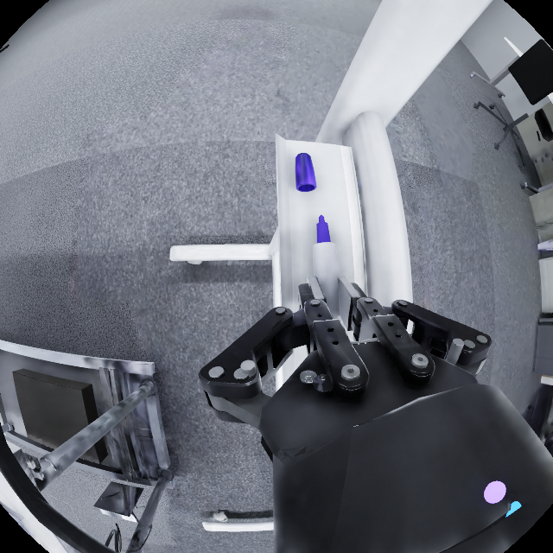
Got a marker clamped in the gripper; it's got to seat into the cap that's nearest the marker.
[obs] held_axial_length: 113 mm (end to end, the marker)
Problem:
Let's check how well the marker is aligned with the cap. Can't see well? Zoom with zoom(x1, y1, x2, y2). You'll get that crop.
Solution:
zoom(250, 180, 360, 290)
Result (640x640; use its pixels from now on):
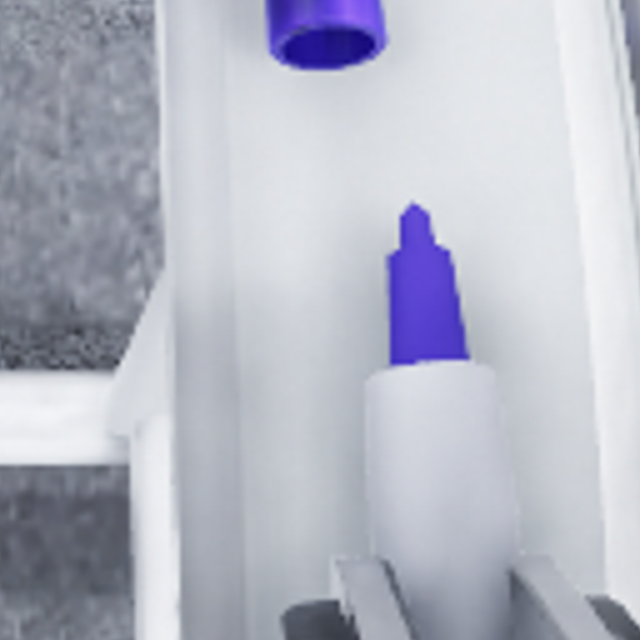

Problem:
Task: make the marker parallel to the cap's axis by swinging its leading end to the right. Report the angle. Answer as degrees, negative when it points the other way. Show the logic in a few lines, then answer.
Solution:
Leading end at x=413, y=200
50 mm back along its center line: x=450, y=608
If it were straight, that would be at x=448, y=607
The difference has a component of 1.5 px to the right
At about 8.47 px/mm, that's 1.5 / 8.47 = 0.2 mm
Its rear end leans asin(0.2 / 50) = 0° that way
Answer: 0

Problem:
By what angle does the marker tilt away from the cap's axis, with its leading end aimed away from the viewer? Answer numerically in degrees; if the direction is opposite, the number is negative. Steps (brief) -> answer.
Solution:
If it were straight, the marker would be seen about 71° from end-on
It's seen about 72° from end-on
Its rear end leans 72 - 71 = 1° away from the viewer, so its leading end points toward the viewer
Answer: -1

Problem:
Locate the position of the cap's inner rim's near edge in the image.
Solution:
x=325, y=27

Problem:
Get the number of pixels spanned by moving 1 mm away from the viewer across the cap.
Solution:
3.4

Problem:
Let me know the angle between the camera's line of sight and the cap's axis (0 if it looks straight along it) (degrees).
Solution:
65 deg

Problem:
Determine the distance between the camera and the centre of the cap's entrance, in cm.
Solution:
18.3 cm

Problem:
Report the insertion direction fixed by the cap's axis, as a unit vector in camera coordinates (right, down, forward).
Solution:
[-0.06, -0.99, 0.09]

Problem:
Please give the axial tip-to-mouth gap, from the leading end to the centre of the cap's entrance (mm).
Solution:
20.5 mm

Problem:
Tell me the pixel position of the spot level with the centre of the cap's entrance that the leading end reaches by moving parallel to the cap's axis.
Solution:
x=395, y=50

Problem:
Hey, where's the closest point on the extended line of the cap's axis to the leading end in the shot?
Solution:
x=343, y=198
